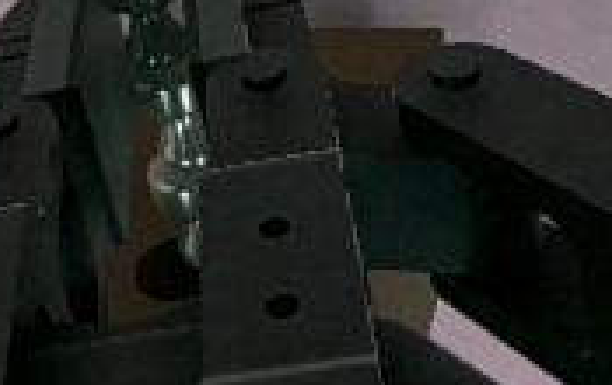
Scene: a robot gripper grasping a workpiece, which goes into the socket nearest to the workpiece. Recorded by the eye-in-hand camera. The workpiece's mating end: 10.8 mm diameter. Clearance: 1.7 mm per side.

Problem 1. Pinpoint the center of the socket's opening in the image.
(179, 267)
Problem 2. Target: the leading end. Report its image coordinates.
(213, 252)
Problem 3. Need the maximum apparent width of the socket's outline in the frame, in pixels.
96 px
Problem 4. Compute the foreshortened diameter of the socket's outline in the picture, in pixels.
63 px
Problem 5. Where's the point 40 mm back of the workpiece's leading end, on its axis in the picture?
(148, 14)
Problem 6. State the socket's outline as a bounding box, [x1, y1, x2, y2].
[133, 235, 227, 301]
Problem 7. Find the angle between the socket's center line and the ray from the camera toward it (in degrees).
51 degrees
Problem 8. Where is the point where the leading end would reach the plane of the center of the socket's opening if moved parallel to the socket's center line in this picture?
(217, 268)
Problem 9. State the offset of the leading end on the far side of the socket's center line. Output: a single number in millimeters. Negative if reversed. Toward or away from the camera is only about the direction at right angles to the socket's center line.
-2.4
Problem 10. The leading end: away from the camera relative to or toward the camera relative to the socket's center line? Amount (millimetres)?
Toward, 2.4 mm
